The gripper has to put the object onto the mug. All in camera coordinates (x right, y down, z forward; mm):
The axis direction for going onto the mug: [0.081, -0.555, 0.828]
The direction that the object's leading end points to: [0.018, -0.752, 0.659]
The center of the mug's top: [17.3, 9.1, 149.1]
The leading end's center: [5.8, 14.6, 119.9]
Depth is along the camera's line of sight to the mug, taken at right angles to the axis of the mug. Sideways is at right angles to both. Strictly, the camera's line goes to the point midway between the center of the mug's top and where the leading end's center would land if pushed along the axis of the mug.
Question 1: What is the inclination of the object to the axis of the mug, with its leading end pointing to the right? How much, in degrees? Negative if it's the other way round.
-3
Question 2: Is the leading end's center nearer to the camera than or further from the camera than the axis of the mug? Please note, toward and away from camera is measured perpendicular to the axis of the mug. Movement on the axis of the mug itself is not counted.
nearer
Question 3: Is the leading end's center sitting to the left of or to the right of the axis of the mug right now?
left
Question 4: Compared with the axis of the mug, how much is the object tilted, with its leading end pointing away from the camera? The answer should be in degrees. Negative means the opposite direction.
-15
